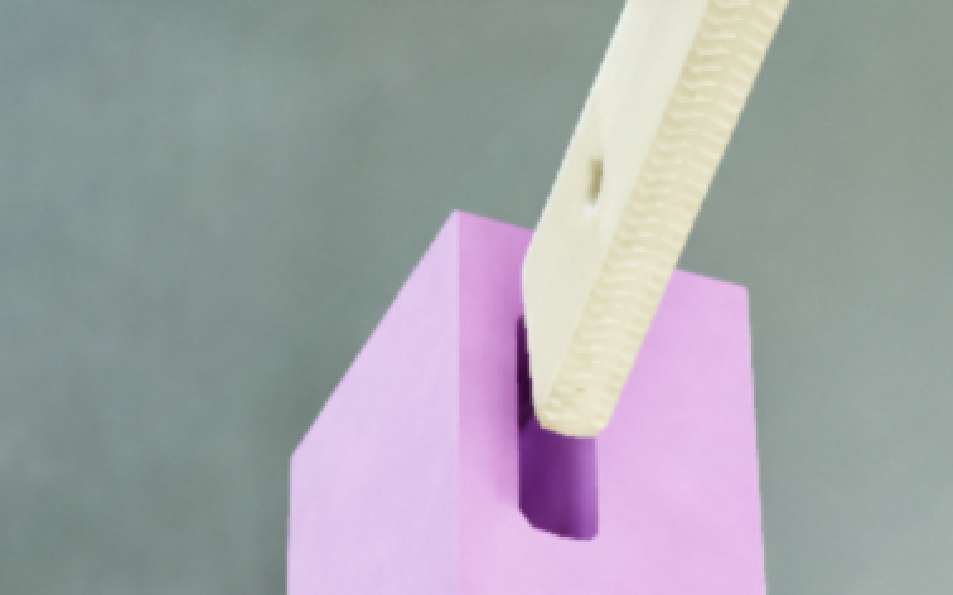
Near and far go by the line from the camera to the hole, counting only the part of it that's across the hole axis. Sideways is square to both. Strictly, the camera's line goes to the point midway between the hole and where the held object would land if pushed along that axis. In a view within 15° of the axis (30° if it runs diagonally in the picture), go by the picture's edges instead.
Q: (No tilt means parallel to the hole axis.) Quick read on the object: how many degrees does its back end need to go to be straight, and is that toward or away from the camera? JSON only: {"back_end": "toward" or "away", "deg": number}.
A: {"back_end": "toward", "deg": 7}
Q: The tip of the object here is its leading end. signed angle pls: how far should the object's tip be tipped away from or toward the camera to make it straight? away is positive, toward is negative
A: +7°
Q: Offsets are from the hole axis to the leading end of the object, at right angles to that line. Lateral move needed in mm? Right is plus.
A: 3.6 mm
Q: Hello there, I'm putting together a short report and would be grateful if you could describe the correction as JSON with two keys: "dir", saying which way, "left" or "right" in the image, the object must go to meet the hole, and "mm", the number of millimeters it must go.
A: {"dir": "right", "mm": 3.6}
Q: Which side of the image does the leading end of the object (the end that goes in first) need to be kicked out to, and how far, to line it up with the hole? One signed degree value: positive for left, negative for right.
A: 10°
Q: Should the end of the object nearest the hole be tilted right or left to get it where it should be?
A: left
